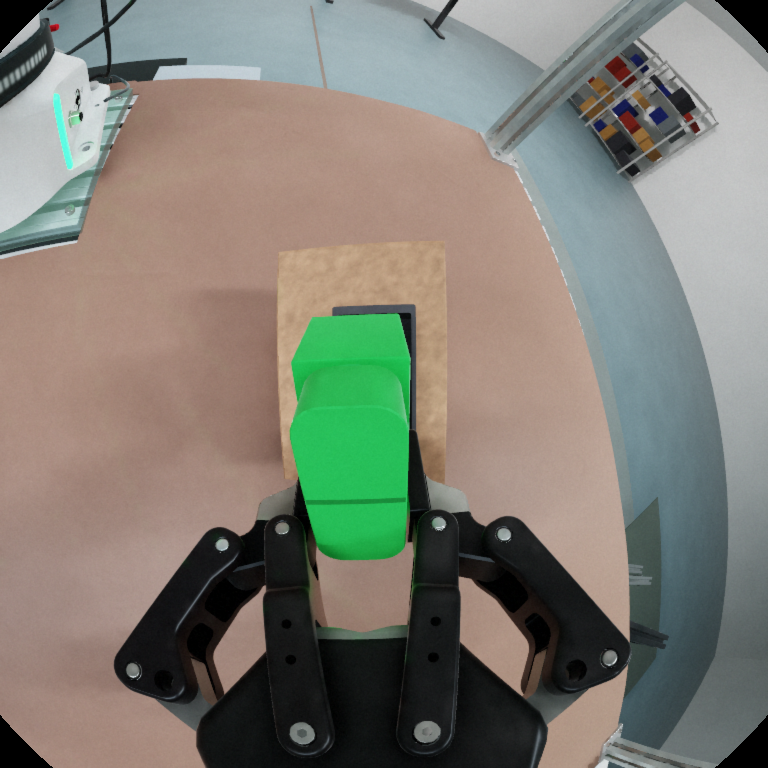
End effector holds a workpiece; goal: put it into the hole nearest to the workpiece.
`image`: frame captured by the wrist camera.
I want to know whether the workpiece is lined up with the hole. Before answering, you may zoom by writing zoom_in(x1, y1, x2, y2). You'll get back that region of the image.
zoom_in(230, 230, 550, 550)
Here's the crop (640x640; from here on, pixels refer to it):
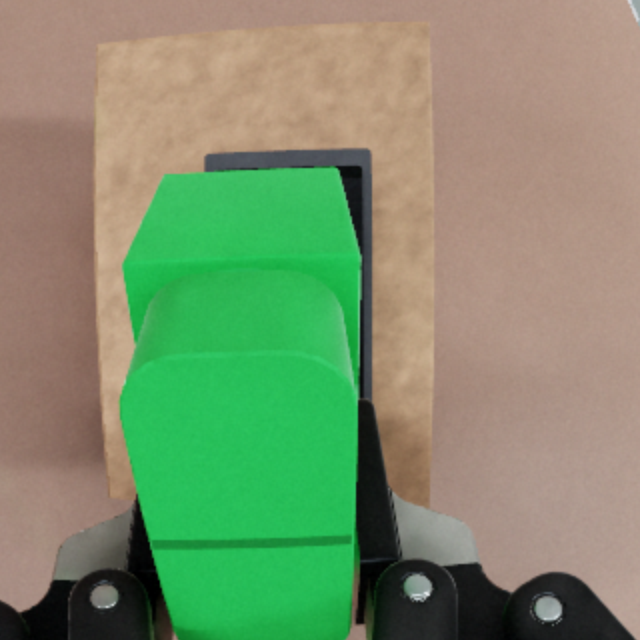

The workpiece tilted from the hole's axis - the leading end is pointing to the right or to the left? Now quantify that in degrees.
left, 10°

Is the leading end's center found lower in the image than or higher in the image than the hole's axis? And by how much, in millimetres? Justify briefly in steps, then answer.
Leading end at x=259, y=324, hole at x=287, y=308
Gap along the axis ≈ 32.7 mm
Pushed straight in, it lands at x=287, y=307
Its miss has a component of 0.6 px toward the top of the picture
Scale that way ≈ 4.13 px/mm
Offset = 0.6 / 4.13 = 0.1 mm
So: higher, 0.1 mm

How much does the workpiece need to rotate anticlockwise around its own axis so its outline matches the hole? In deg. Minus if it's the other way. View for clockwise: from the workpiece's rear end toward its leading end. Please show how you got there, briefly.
Across its leading end, its midline runs from x=179, y=326 to x=339, y=320
Matched to the hole, that would run from x=179, y=327 to x=339, y=320
So it's rolled about 1° clockwise
So: 1

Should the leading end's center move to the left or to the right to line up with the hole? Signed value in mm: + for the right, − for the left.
0.0

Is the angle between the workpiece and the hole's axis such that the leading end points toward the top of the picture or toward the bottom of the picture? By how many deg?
up, 24°

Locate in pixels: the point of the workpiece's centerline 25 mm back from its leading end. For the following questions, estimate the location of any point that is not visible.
x=255, y=400

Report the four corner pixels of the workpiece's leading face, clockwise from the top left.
x=161, y=173, x=338, y=166, x=338, y=444, x=196, y=448

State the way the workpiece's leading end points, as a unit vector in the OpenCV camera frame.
[-0.04, -0.49, 0.87]
